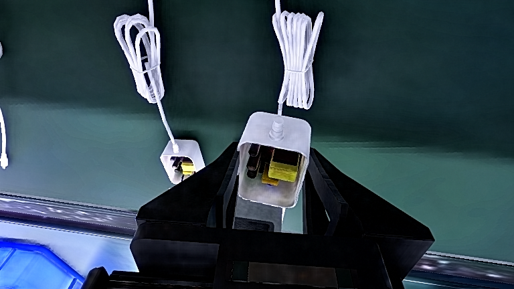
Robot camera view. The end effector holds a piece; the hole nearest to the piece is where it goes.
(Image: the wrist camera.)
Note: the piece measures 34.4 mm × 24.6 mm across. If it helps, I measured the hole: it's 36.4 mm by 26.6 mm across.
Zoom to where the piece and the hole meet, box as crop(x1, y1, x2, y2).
crop(150, 49, 390, 289)
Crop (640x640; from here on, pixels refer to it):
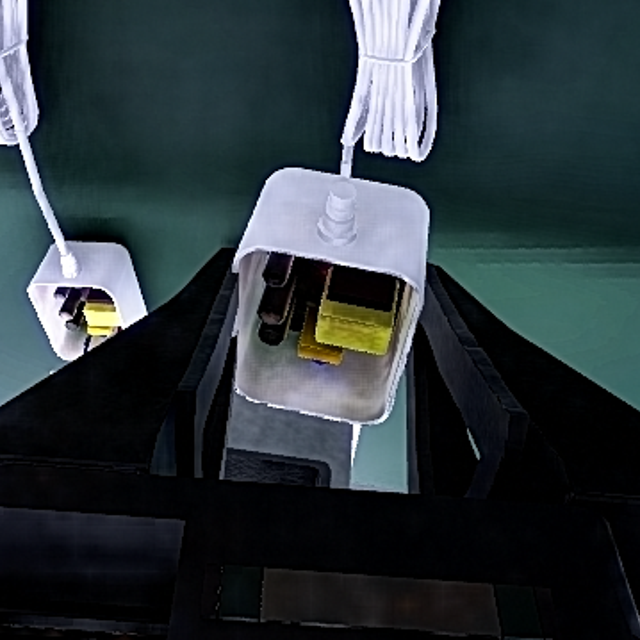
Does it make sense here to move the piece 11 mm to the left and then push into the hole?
No. Turn the piece 5° anticlockwise, as seen from its back end. Then make that move, and guide it straight in.
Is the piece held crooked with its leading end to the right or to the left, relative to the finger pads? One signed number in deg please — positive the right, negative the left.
0
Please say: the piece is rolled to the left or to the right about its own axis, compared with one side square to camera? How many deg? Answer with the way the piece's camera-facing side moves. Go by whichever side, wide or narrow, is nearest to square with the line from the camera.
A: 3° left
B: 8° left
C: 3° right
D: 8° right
A
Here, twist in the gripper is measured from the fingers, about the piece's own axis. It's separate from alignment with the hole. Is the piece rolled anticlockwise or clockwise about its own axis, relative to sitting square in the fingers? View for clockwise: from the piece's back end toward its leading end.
clockwise
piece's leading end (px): (316, 370)
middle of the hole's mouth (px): (256, 500)
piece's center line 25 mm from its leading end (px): (327, 298)
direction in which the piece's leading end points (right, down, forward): [-0.07, 0.70, 0.71]
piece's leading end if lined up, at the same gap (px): (269, 363)
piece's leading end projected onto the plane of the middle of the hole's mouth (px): (293, 506)
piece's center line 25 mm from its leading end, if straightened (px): (328, 295)
